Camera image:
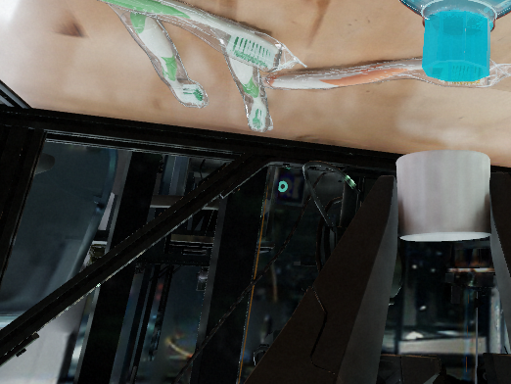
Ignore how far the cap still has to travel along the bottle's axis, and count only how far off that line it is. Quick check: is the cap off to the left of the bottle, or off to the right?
It's off to the left.

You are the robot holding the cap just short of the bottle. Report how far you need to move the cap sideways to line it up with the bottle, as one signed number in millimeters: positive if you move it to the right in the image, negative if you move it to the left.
+2.1 mm

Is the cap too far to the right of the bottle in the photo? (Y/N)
N

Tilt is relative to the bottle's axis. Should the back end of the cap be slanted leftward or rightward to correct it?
It should be slanted leftward.

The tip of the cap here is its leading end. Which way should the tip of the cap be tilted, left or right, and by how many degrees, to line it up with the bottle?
Right, 5 degrees
